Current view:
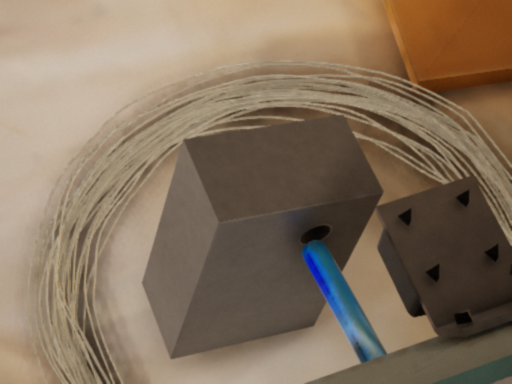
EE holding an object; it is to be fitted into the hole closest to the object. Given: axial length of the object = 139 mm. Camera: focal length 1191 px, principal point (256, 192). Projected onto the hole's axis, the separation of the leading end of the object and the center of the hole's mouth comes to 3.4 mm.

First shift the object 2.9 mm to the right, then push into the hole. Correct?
No. Tilt the object's rear end 3° to the left and 8° further from the camera, pivoting on its leading end. Then make that move, and slide it straight in.
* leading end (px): (311, 245)
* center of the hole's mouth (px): (315, 234)
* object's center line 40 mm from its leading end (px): (360, 334)
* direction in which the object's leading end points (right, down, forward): [-0.37, -0.69, 0.62]
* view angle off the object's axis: 55°
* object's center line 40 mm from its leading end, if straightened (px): (358, 344)
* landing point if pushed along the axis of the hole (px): (307, 237)
